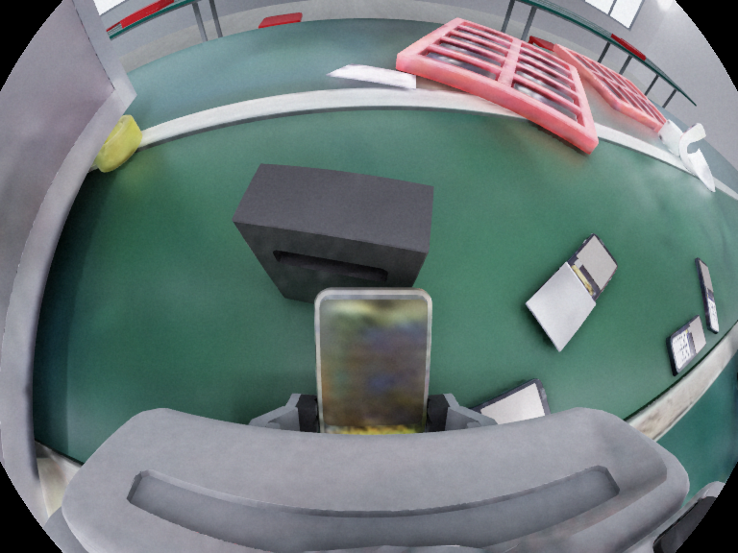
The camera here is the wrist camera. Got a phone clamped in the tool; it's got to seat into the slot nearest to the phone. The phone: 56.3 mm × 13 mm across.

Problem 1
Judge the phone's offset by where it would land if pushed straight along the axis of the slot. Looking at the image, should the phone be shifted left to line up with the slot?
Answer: Yes

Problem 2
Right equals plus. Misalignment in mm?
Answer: 23.5 mm

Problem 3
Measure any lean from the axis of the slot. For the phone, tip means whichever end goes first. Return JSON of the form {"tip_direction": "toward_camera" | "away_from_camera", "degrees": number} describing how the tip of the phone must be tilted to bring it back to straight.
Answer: {"tip_direction": "away_from_camera", "degrees": 23}

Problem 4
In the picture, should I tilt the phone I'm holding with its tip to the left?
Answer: No

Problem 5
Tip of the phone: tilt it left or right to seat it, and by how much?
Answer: Right by 13°

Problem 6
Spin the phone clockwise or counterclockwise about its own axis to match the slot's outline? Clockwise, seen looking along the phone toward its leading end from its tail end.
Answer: Counterclockwise

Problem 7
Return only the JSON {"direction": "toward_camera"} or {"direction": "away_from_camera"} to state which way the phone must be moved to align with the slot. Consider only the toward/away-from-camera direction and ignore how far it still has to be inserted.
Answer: {"direction": "away_from_camera"}

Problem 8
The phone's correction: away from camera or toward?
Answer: Away from the camera.

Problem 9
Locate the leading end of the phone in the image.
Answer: x=373, y=287

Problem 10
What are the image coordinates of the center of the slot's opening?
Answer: x=329, y=266

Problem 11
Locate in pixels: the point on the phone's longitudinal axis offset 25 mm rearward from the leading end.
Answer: x=373, y=338

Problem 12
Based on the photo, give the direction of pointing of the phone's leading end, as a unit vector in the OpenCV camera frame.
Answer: [0.00, -1.00, -0.01]

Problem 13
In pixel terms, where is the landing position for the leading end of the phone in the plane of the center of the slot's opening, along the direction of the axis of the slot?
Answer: x=376, y=273

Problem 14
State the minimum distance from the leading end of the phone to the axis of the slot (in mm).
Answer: 23.8 mm

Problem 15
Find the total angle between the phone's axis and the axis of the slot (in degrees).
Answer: 26 degrees
